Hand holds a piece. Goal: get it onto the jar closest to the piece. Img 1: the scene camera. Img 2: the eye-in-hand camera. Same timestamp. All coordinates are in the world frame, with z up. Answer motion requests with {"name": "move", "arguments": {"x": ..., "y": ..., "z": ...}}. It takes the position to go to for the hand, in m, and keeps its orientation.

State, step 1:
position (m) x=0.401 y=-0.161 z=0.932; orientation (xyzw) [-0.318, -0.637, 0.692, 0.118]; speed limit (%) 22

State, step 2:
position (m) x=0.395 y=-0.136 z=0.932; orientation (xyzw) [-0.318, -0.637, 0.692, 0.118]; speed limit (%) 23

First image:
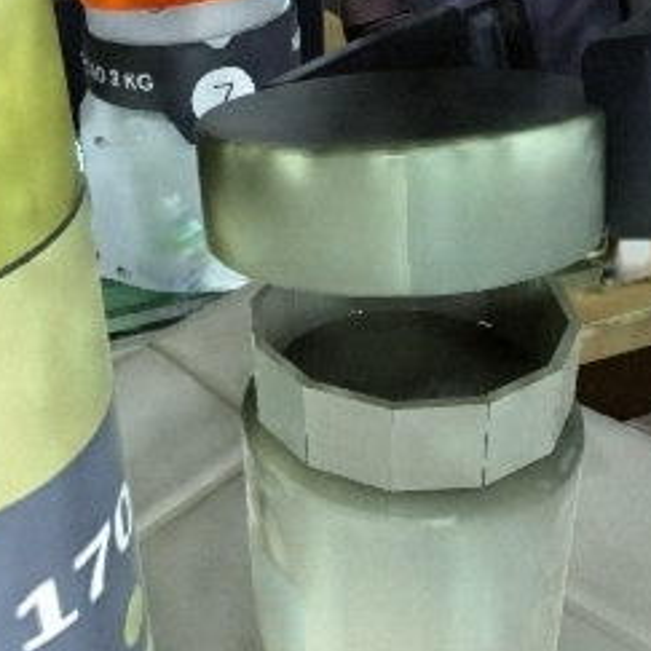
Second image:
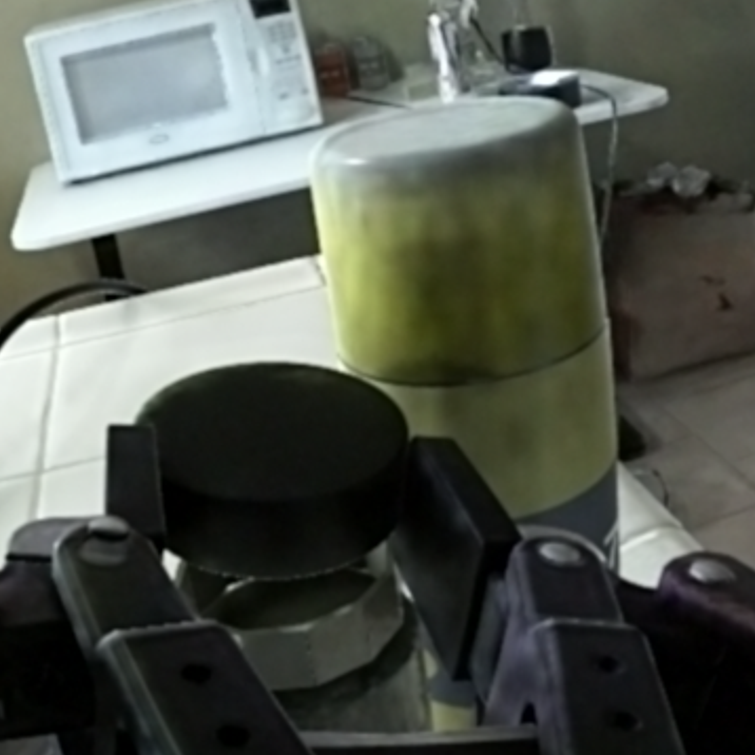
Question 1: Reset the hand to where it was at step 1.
{"name": "move", "arguments": {"x": 0.401, "y": -0.161, "z": 0.932}}

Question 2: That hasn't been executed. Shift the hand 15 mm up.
{"name": "move", "arguments": {"x": 0.395, "y": -0.136, "z": 0.947}}
